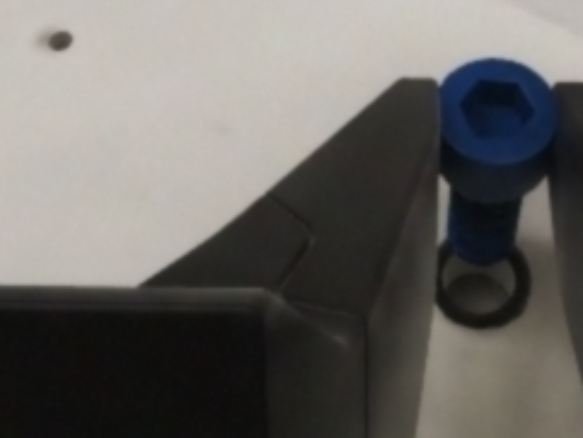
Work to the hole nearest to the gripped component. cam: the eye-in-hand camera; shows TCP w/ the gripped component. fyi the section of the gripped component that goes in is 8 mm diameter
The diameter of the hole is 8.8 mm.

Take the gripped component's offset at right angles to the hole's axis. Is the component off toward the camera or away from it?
away
